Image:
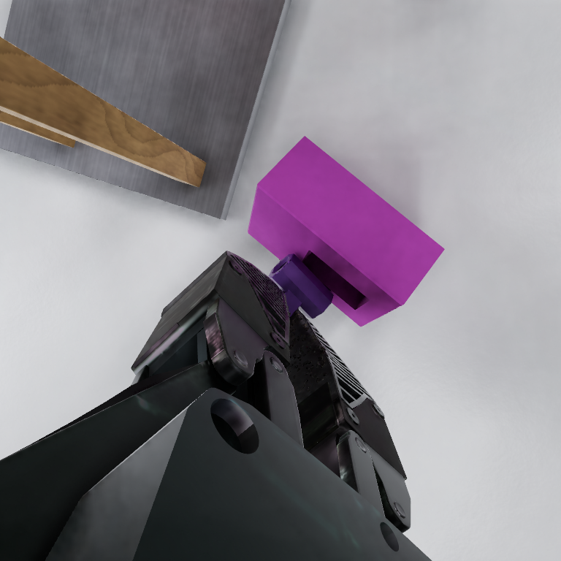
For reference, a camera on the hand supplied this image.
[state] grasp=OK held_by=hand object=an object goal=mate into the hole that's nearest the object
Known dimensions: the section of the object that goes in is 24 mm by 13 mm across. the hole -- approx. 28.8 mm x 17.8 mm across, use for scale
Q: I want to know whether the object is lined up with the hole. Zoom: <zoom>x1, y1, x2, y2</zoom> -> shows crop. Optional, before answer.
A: <zoom>210, 150, 420, 360</zoom>
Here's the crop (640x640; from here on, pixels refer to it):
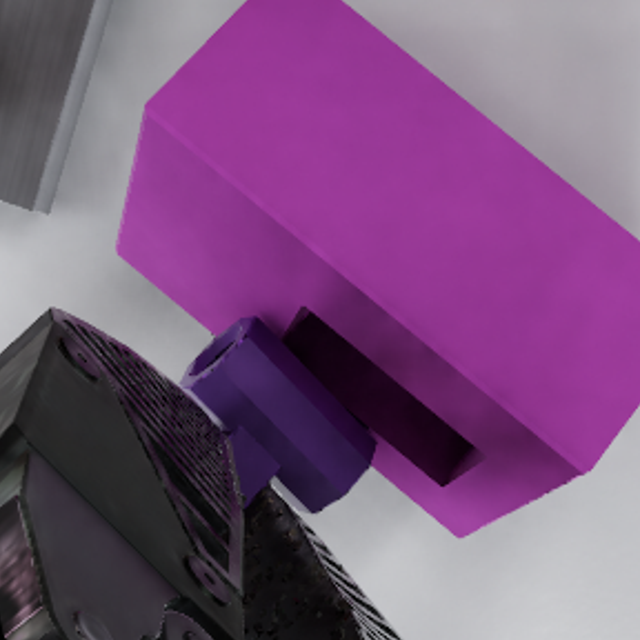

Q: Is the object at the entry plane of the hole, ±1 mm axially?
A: yes

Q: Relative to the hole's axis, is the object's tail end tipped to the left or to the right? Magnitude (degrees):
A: left, 2°

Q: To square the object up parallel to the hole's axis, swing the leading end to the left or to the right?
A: left

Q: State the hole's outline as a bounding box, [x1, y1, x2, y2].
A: [274, 304, 488, 488]

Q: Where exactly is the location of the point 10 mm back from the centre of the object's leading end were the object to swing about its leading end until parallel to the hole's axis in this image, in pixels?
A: (263, 435)

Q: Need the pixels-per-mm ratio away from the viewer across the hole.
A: 2.9

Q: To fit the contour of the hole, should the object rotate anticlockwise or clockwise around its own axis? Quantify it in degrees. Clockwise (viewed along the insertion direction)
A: anticlockwise, 18°

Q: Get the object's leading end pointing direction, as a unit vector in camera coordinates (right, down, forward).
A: [0.66, -0.72, 0.20]

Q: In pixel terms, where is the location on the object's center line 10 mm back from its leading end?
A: (260, 435)

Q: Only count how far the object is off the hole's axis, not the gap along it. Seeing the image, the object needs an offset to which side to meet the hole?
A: The right

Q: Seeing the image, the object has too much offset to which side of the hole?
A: The left

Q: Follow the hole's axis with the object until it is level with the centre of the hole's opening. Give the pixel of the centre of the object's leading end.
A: (313, 375)

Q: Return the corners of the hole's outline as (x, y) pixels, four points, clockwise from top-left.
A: (302, 304), (488, 457), (442, 488), (274, 348)

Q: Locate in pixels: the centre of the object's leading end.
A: (310, 380)

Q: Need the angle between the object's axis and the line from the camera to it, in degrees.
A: 75°

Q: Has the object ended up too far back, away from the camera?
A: Yes

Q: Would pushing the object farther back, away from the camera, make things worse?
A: Yes

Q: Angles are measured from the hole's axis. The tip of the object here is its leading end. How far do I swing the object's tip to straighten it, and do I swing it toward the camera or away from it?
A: 5°, away from the camera

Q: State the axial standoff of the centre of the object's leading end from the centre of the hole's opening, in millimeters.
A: 0.8 mm

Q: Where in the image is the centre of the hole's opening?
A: (375, 400)

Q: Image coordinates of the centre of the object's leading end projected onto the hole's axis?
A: (372, 404)

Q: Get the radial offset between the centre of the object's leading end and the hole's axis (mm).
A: 10.9 mm
